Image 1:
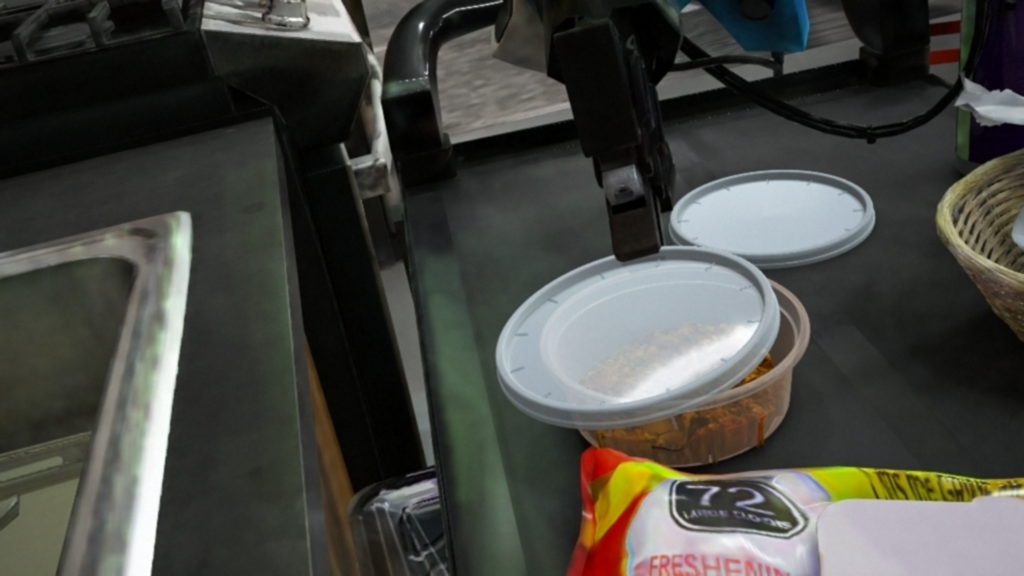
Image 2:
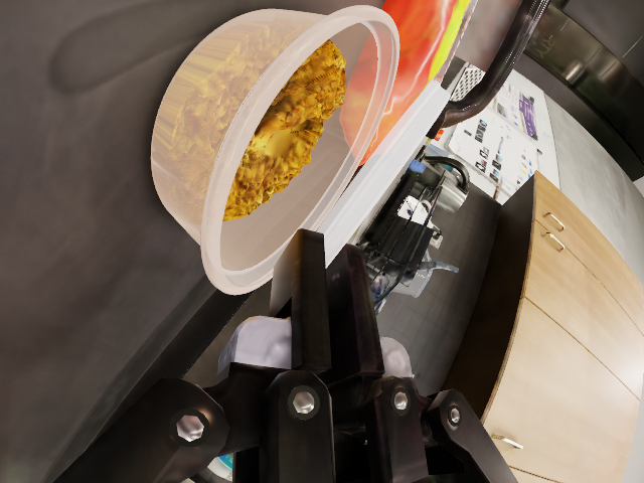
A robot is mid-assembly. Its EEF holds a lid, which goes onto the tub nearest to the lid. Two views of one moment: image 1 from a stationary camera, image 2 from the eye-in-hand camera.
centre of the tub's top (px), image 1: (670,325)
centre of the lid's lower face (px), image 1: (634,335)
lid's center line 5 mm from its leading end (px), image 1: (631,325)
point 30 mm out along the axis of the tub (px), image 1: (663,266)
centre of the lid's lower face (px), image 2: (359,189)
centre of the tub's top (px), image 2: (327,165)
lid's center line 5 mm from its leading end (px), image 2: (367,195)
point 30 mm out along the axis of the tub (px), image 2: (396,207)
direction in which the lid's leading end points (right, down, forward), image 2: [-0.80, -0.60, 0.04]
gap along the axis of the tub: 10.9 mm
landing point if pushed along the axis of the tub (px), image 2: (339,177)
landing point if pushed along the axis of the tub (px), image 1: (637,357)
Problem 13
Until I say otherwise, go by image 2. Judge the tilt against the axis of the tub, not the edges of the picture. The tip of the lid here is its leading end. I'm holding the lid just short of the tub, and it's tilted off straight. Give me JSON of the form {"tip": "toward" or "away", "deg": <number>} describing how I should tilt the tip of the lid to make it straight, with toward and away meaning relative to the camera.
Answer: {"tip": "away", "deg": 6}
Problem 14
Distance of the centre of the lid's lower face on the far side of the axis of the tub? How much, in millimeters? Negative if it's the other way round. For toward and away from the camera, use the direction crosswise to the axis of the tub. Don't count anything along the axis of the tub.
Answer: +27.4
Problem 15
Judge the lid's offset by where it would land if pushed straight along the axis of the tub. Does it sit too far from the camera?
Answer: Yes.
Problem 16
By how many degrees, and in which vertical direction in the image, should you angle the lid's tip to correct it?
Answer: 5° down
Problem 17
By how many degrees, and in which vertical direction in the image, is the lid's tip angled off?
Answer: 5° up
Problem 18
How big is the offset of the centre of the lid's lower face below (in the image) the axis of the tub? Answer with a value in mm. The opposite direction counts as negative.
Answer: +1.7
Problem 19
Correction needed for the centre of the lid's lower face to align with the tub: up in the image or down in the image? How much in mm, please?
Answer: 1.7 mm up
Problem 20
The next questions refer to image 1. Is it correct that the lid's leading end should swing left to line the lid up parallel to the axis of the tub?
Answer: yes
